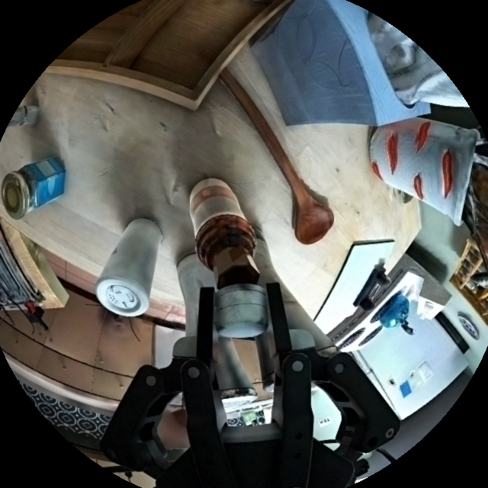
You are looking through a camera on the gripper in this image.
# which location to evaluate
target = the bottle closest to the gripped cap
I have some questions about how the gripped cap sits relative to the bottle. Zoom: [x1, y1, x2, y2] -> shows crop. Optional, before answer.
[180, 230, 310, 360]
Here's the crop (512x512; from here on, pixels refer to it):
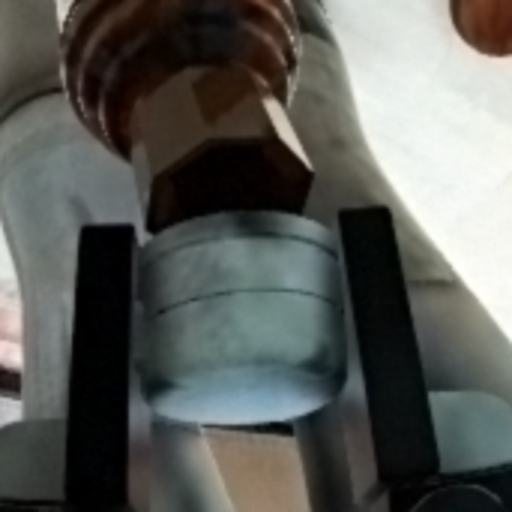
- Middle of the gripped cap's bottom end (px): (237, 262)
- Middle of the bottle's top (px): (230, 202)
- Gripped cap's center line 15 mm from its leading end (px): (244, 362)
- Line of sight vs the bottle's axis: 45.8 deg
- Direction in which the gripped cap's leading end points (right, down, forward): [-0.06, -0.72, 0.69]
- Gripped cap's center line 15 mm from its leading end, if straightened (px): (266, 347)
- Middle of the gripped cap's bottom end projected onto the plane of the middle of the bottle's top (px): (231, 243)
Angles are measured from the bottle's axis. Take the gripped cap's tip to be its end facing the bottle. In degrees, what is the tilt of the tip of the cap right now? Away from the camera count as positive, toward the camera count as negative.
-11.3°
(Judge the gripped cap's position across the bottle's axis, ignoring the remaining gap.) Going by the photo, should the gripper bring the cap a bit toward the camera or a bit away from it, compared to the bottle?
A bit toward the camera, 8 mm.
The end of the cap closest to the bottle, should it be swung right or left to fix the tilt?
It should be swung left.
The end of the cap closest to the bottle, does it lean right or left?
It leans right.
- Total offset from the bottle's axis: 8 mm
